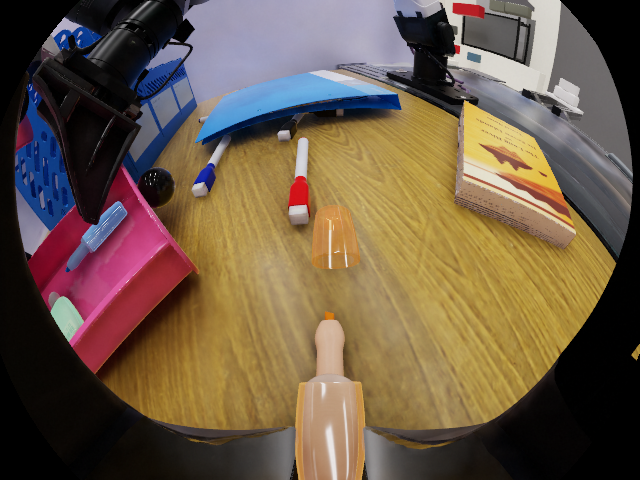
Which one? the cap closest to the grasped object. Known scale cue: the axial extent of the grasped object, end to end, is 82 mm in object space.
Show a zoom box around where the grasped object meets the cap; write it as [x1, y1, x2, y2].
[180, 240, 390, 450]
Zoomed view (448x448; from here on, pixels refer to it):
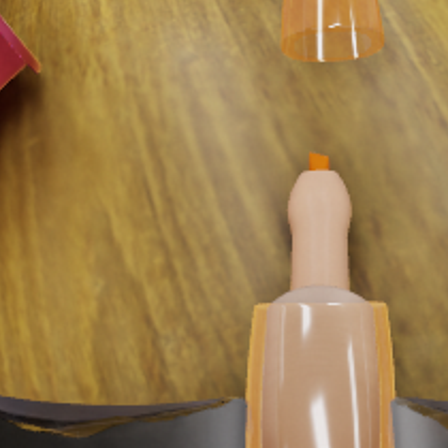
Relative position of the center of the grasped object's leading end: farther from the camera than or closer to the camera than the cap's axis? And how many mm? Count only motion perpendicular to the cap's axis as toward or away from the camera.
2.5 mm farther
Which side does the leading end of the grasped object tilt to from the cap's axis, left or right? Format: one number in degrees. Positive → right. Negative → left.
1
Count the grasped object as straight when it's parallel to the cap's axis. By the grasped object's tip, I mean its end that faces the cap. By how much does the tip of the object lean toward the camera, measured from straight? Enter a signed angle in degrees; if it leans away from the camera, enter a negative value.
-2°
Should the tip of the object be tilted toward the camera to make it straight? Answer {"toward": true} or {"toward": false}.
{"toward": true}
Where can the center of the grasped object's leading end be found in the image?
[318, 152]
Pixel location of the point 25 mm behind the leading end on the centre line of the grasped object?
[320, 265]
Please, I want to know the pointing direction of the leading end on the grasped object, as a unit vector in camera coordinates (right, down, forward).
[0.01, -0.76, 0.66]
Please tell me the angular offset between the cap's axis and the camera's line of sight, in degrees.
56
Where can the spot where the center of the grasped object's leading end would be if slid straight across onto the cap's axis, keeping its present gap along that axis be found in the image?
[338, 147]
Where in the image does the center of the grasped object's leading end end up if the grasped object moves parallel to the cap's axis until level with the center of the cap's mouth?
[315, 51]
